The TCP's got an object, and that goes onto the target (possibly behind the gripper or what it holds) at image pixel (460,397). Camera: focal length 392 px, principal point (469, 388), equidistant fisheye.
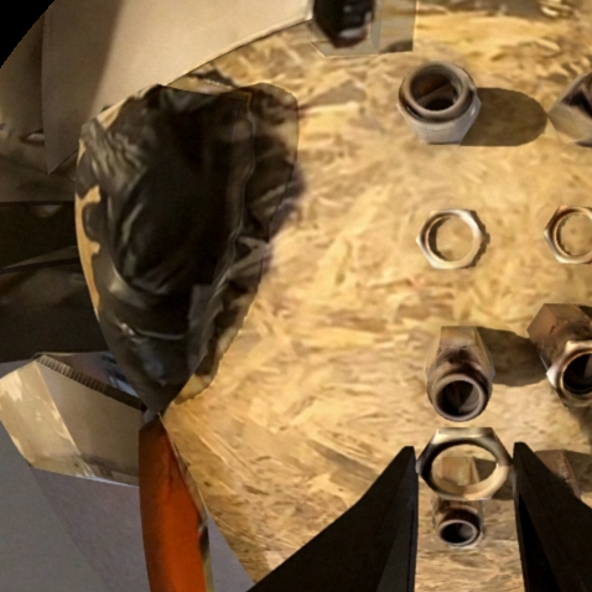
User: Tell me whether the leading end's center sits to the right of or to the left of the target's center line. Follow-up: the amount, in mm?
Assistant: 0.6 mm right

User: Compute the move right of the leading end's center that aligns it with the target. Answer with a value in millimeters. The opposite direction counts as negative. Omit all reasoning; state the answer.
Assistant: -0.6

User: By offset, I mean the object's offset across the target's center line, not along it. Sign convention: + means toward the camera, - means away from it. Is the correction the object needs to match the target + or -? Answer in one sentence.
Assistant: The correction is +.

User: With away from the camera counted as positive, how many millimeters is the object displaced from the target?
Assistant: 1.9 mm

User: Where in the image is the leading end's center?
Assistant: (464, 462)

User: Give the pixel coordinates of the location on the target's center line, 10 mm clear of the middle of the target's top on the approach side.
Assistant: (460, 412)

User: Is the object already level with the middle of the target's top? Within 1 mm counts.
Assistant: no

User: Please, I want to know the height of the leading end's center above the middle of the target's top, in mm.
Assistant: 35.1

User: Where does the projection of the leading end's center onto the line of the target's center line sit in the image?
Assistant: (462, 457)

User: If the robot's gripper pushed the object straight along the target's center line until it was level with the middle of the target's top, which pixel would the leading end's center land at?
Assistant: (461, 402)

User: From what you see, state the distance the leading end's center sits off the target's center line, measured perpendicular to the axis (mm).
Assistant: 2.0
